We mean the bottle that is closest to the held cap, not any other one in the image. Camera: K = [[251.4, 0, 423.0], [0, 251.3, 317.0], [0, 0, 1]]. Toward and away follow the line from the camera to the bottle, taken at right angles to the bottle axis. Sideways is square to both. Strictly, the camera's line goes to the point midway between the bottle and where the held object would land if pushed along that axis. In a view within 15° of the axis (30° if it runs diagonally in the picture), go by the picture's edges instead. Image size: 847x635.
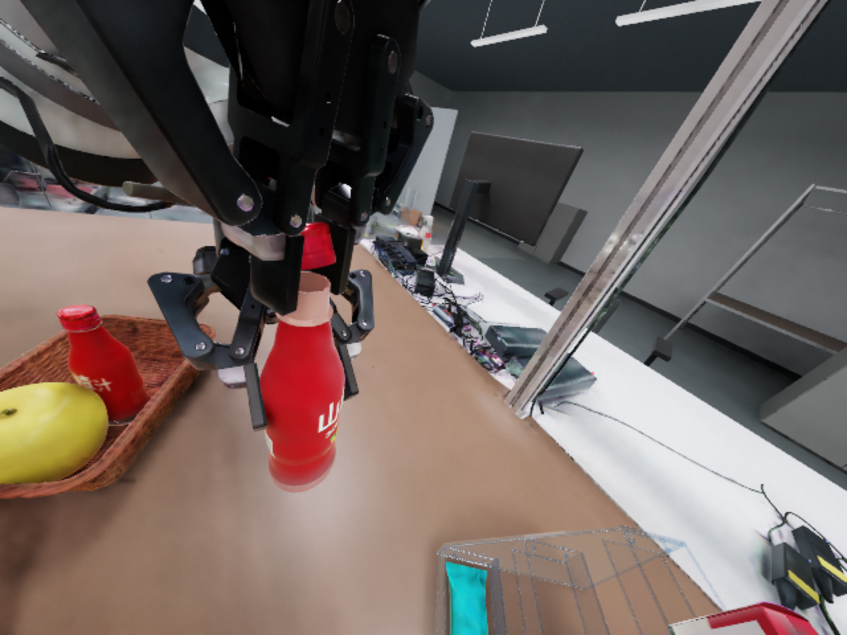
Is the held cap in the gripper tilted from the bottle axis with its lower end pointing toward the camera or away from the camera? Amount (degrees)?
Toward, 15.3°
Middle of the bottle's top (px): (306, 281)
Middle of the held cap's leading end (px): (307, 264)
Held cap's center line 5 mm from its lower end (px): (304, 254)
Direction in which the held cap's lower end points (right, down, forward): [0.07, 0.92, 0.39]
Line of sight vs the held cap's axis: 81.4°
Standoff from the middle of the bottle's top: 9 mm
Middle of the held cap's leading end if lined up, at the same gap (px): (306, 264)
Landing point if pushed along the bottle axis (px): (306, 281)
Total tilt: 20.8°
